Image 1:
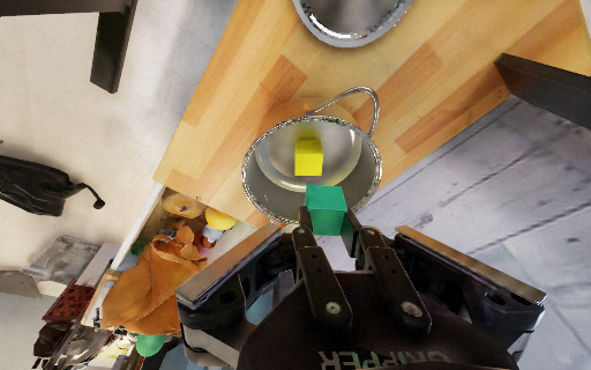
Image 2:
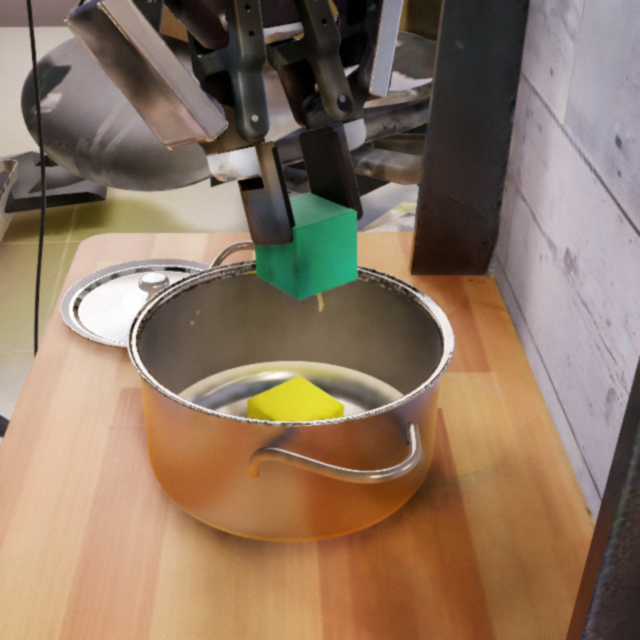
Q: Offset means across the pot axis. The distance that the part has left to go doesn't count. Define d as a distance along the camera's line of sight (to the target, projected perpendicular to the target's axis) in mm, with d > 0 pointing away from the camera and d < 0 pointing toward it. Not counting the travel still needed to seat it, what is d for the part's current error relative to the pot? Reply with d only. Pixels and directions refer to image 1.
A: 1.2
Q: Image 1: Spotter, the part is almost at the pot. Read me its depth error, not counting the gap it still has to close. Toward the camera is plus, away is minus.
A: -1.2 mm
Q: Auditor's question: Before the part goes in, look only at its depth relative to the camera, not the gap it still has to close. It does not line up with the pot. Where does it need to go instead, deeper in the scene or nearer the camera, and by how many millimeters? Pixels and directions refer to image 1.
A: Nearer the camera, 1.2 mm
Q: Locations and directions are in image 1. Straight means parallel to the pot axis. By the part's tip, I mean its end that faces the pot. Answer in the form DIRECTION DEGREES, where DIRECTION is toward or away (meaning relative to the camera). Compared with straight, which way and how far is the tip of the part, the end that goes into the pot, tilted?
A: away 3
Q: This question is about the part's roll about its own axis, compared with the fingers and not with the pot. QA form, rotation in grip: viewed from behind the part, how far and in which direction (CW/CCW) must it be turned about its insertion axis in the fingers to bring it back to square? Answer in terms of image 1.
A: 2° CCW
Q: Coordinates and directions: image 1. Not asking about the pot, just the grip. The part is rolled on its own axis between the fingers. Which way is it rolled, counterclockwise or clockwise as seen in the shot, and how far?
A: Clockwise, 2°
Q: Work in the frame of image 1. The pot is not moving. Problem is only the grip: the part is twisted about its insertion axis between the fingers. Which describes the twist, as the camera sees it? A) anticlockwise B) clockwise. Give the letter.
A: B
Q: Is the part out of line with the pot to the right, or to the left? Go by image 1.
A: right
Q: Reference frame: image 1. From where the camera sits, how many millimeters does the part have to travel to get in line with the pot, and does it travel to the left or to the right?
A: 7.7 mm, to the left
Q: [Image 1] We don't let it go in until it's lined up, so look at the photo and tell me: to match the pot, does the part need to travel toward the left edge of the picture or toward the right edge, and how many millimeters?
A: Toward the left edge, 7.7 mm
